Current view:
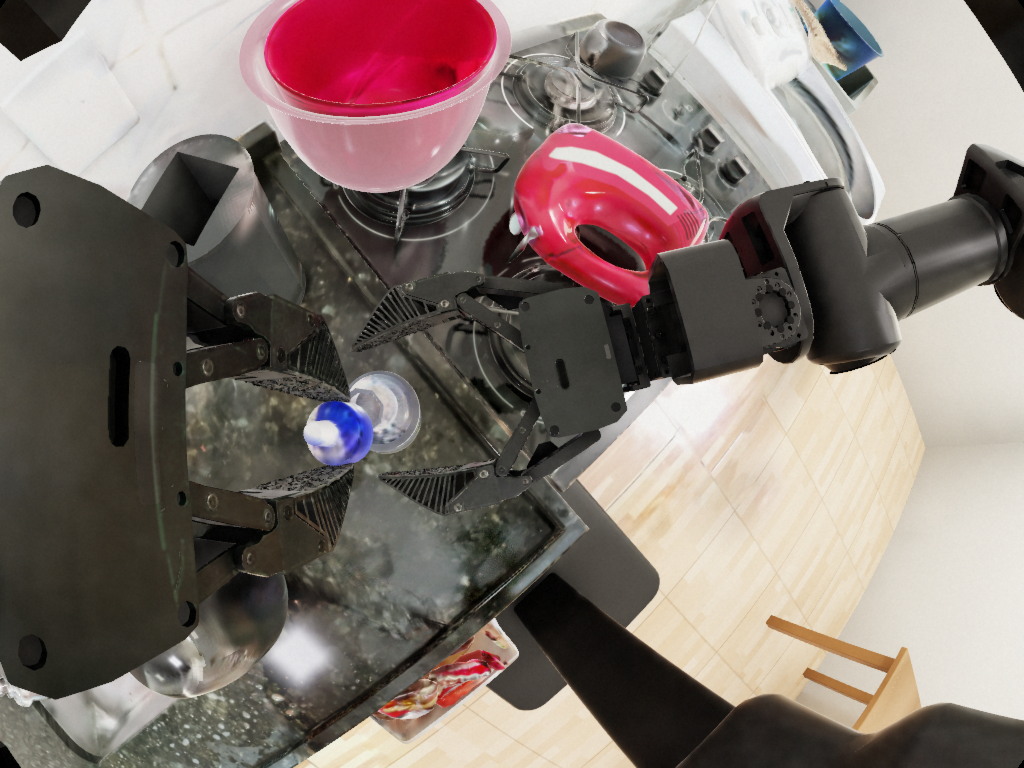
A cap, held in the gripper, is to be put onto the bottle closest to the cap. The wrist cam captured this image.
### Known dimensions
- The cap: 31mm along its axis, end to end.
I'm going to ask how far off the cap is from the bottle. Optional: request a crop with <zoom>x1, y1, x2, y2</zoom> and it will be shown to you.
<zoom>270, 350, 450, 530</zoom>
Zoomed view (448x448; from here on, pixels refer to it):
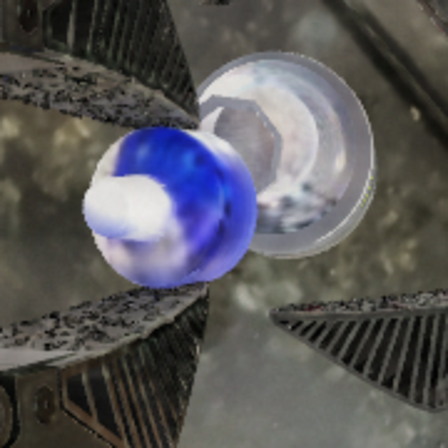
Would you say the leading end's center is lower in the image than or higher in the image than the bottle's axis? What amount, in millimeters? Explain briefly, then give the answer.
Leading end at (190, 206), bottle at (226, 150)
Gap along the axis ≈ 21.3 mm
Pushed straight on, it lands at (202, 207)
Its miss has a component of 57.9 px down in the image
Scale that way ≈ 4.68 px/mm
Offset = 57.9 / 4.68 = 12.4 mm
Answer: Lower, 12.4 mm
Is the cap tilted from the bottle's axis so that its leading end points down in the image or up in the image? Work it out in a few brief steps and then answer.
Leading end at (190, 206)
30 mm back along its center line: (108, 208)
If it were straight, that would be at (168, 205)
The difference has a component of 4.8 px down in the image
At about 5.95 px/mm, that's 4.8 / 5.95 = 0.8 mm
Its rear end leans asin(0.8 / 30) = 2° that way, so its leading end points up in the image
Answer: Up
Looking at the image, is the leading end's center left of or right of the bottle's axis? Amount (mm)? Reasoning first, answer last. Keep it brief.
Leading end at (190, 206), bottle at (226, 150)
Gap along the axis ≈ 21.3 mm
Pushed straight on, it lands at (202, 207)
Its miss has a component of 23.0 px left
Scale that way ≈ 4.57 px/mm
Offset = 23.0 / 4.57 = 5.0 mm
Answer: Left, 5.0 mm
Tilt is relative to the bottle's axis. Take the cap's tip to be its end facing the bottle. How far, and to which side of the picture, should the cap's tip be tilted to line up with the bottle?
21° to the left
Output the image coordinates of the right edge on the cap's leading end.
(259, 209)
